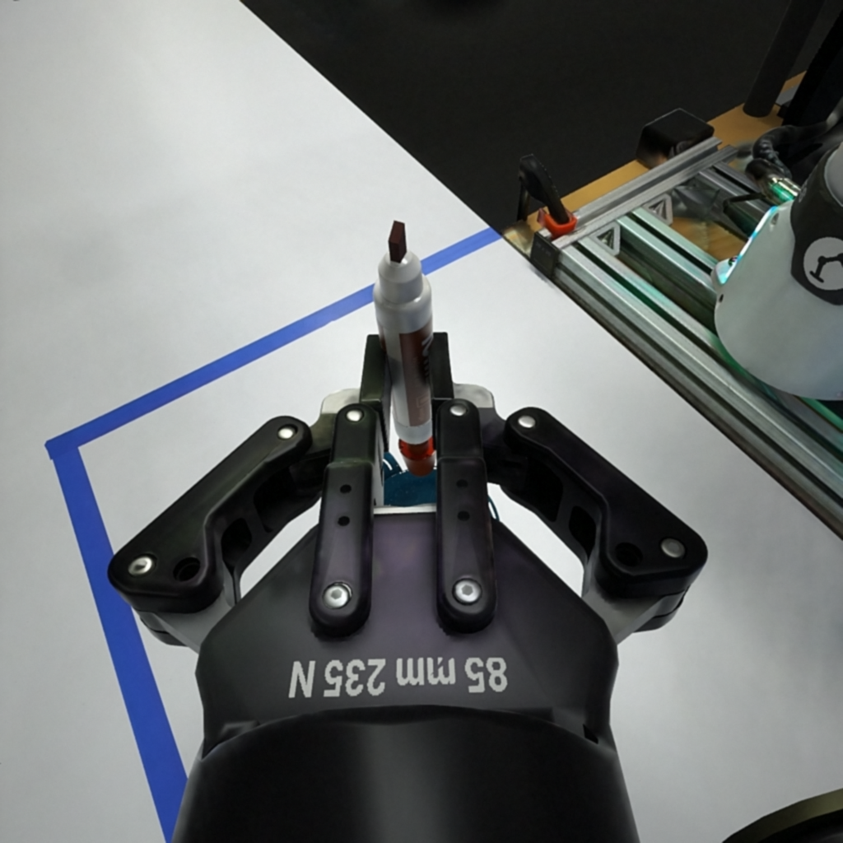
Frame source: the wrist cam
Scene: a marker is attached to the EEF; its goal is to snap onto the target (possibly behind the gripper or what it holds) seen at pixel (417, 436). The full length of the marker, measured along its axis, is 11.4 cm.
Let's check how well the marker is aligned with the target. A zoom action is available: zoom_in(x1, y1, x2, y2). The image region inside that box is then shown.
zoom_in(350, 350, 470, 470)
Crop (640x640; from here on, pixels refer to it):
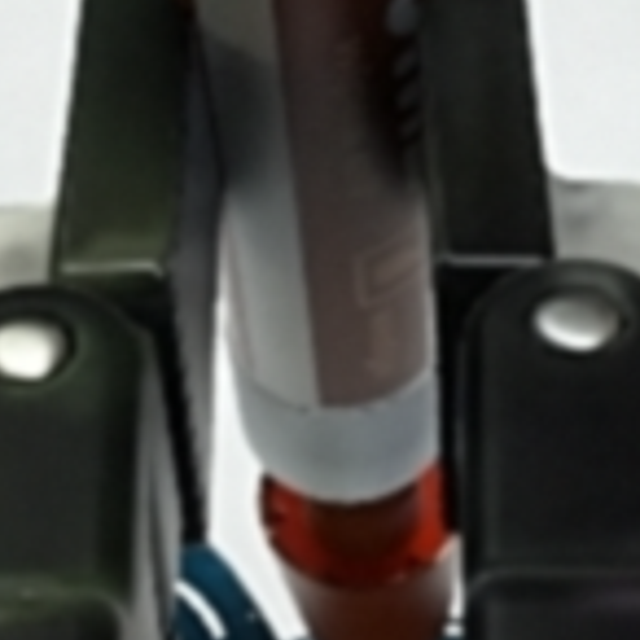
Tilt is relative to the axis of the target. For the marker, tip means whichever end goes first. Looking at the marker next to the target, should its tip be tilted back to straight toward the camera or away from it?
Its tip should be tilted back toward the camera.
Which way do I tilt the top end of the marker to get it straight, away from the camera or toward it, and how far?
Away from the camera, 5 degrees
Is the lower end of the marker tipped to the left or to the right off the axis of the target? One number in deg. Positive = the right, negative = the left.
-1
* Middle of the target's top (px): [359, 463]
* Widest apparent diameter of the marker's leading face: 218 px
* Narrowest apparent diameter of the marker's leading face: 194 px
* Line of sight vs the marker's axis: 26°
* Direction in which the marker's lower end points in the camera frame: [0.03, 0.44, 0.90]
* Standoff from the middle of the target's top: 10.2 mm
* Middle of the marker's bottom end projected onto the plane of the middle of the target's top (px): [354, 464]
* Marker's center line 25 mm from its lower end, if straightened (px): [325, 235]
